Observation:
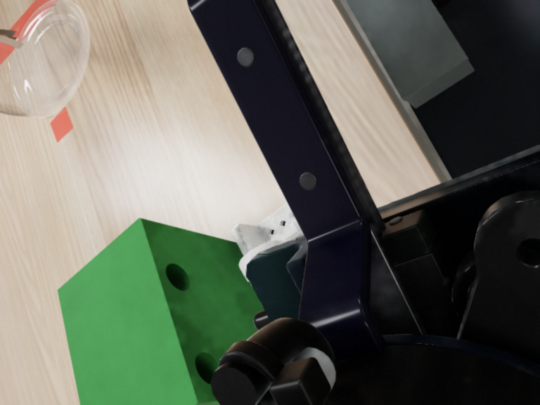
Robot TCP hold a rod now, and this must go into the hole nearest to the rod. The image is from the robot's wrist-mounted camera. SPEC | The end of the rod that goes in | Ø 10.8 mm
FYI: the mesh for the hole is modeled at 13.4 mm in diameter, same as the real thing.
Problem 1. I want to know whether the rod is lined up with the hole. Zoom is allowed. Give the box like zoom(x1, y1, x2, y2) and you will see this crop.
zoom(160, 280, 280, 400)
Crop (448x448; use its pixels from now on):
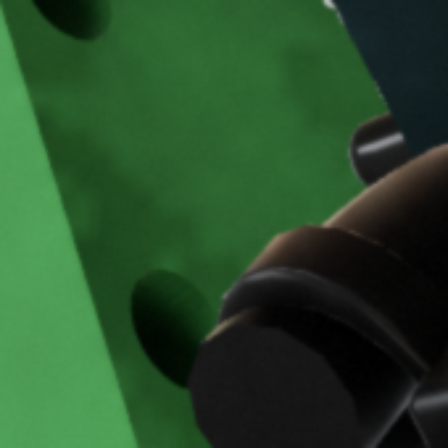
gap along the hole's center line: 27.1 mm
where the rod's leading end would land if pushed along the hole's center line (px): (174, 287)
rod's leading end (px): (359, 161)
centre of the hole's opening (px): (179, 329)

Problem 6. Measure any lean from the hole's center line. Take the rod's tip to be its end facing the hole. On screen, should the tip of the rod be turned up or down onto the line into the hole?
down

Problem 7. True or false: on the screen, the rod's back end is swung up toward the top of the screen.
False
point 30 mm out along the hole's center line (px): (390, 189)
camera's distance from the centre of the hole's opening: 22.0 cm

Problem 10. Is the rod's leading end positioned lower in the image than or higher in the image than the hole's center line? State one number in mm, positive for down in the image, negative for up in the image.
-3.9
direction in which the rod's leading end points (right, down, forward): [-0.83, 0.37, 0.43]

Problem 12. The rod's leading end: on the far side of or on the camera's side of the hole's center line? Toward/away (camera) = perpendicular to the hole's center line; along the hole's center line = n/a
far side

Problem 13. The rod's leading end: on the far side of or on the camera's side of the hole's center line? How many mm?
2.9 mm to the far side
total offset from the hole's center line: 4.9 mm
